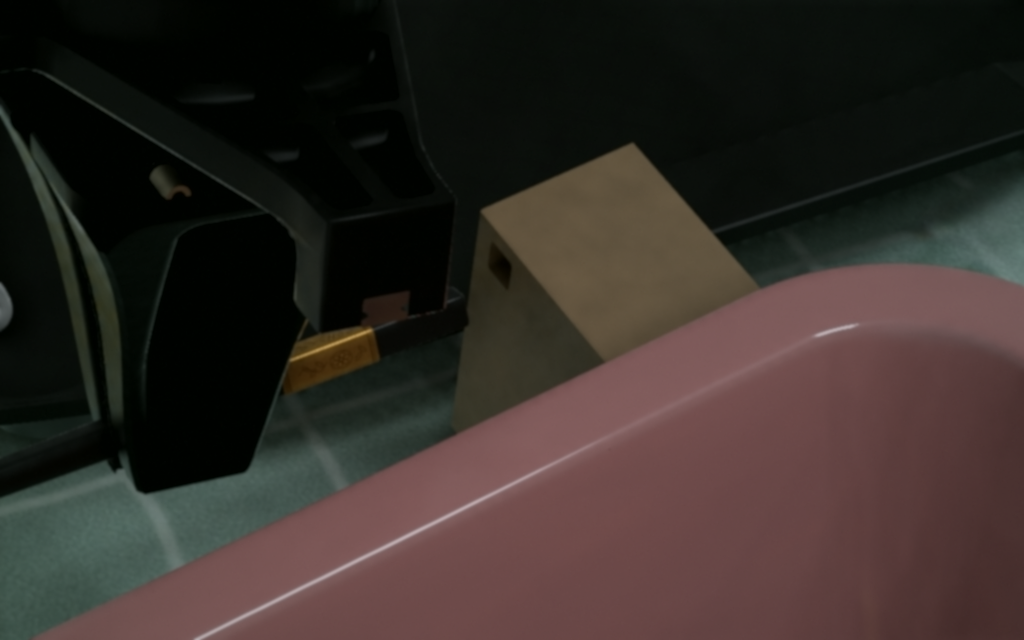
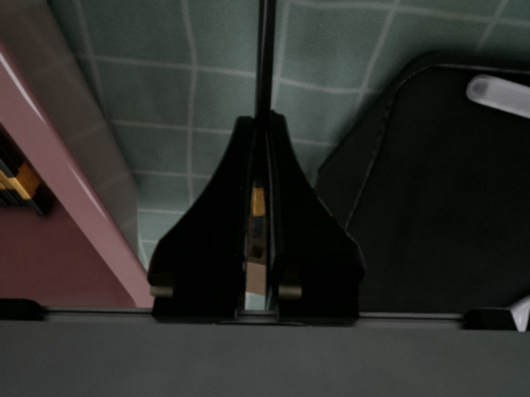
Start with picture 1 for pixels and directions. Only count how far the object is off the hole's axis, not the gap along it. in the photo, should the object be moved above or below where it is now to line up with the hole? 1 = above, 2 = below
1

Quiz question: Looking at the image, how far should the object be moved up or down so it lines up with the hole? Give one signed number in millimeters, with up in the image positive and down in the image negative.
+3.6 mm

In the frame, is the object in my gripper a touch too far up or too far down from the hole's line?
down

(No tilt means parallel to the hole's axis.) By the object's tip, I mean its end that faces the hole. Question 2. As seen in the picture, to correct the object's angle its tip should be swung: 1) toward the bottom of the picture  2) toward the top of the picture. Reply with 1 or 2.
2

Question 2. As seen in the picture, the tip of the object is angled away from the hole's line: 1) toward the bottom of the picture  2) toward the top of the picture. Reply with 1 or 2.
1

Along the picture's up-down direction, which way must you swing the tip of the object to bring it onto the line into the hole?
Upward

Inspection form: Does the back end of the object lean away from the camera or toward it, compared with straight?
The back end leans 6° away from the camera.

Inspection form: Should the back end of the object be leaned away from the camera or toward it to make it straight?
The back end should be leaned 6° toward the camera.

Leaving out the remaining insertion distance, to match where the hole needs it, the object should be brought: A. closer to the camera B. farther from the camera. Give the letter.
A

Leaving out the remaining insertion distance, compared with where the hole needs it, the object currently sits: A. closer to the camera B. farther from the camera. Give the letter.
B
